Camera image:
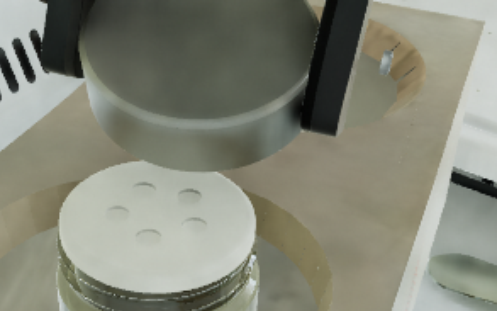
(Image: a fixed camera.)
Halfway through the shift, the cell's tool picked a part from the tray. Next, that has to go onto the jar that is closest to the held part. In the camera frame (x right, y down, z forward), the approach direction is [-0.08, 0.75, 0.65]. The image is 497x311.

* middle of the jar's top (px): (158, 211)
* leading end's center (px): (204, 84)
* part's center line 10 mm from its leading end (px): (202, 46)
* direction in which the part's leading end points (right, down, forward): [-0.03, 0.54, 0.84]
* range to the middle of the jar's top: 17.7 cm
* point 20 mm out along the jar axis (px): (157, 126)
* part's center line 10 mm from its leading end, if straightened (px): (205, 37)
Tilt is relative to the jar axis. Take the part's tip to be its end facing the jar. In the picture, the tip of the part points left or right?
right
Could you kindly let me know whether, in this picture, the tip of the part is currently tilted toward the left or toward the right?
The tip is tilted toward the right.
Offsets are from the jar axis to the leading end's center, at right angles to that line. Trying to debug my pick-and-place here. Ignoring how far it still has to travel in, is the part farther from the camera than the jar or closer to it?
Farther
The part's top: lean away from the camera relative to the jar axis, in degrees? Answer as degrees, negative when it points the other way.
-16
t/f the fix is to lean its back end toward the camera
false
